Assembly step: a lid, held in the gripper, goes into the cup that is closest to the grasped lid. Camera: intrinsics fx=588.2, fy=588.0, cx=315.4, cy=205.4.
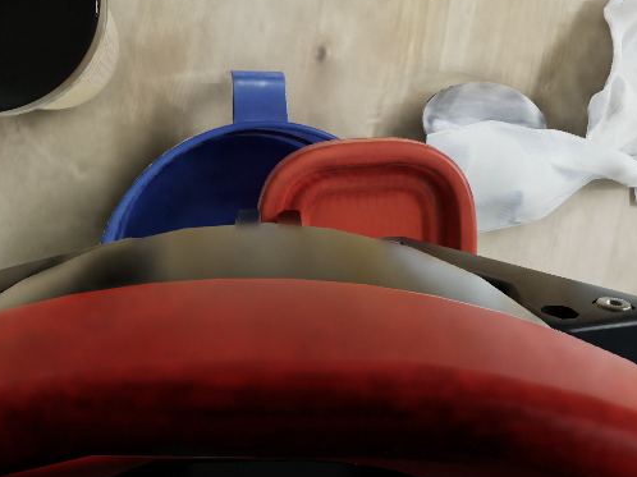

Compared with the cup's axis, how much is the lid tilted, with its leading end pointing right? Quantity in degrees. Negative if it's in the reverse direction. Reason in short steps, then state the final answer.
Leading end at (360, 250)
10 mm back along its center line: (364, 258)
If it were straight, that would be at (371, 258)
The difference has a component of 6.1 px left
At about 3.14 px/mm, that's 6.1 / 3.14 = 1.9 mm
Its back end leans asin(1.9 / 10) = 11° that way, so its leading end points right
Answer: 11
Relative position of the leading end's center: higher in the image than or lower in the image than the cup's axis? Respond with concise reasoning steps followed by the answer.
Leading end at (360, 250), cup at (268, 286)
Gap along the axis ≈ 11.5 mm
Pushed straight in, it lands at (348, 242)
Its miss has a component of 38.0 px up in the image
Scale that way ≈ 2.94 px/mm
Offset = 38.0 / 2.94 = 12.9 mm
Answer: Higher
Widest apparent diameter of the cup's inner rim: 319 px
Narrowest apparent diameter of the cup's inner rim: 297 px
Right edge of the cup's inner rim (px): (413, 274)
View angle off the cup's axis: 20°
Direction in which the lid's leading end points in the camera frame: [-0.08, -0.17, 0.98]
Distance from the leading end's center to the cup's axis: 30.4 mm
